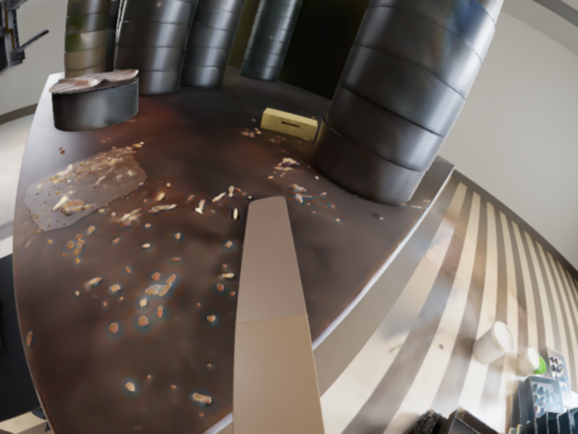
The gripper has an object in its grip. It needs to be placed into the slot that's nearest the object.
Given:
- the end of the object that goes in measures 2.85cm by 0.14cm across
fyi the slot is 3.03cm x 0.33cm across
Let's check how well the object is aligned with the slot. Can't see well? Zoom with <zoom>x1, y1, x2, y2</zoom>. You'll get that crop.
<zoom>110, 70, 350, 310</zoom>
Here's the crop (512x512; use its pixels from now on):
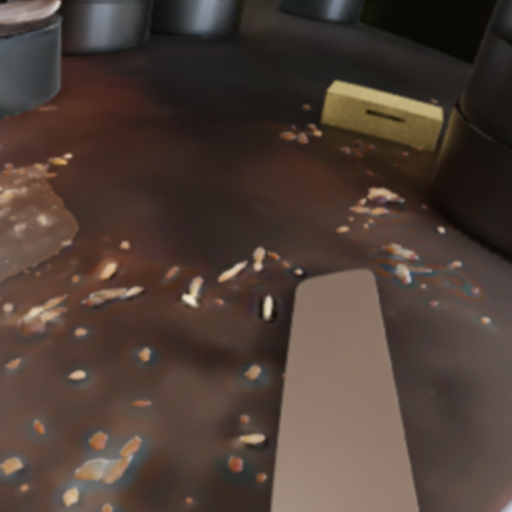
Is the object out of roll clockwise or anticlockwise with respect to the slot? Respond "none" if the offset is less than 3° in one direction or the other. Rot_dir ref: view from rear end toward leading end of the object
Anticlockwise
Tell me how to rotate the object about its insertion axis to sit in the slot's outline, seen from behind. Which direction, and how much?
Clockwise, 22.9 degrees
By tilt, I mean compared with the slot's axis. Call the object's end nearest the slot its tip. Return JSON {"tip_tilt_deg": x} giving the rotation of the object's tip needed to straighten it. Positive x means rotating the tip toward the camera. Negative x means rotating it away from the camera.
{"tip_tilt_deg": 9.2}
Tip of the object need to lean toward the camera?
Yes
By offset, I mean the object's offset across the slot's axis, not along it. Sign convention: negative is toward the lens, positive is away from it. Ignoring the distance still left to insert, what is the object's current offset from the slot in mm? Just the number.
-2.2
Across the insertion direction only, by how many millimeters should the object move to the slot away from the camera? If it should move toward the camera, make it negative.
+2.2 mm
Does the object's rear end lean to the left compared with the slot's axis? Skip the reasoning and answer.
No
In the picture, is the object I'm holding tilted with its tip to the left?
Yes
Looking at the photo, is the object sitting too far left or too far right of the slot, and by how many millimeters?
Too far left, 2.7 mm
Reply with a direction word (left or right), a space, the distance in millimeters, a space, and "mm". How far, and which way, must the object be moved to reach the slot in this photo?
right 2.7 mm
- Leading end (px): (334, 274)
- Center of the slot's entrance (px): (386, 116)
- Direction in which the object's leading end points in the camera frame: [-0.09, -0.49, 0.87]
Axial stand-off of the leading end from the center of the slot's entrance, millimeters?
Can't tell exactly from this far: roughly 219 to 261 mm. A closer look would help.
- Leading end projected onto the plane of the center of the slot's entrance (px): (383, 112)
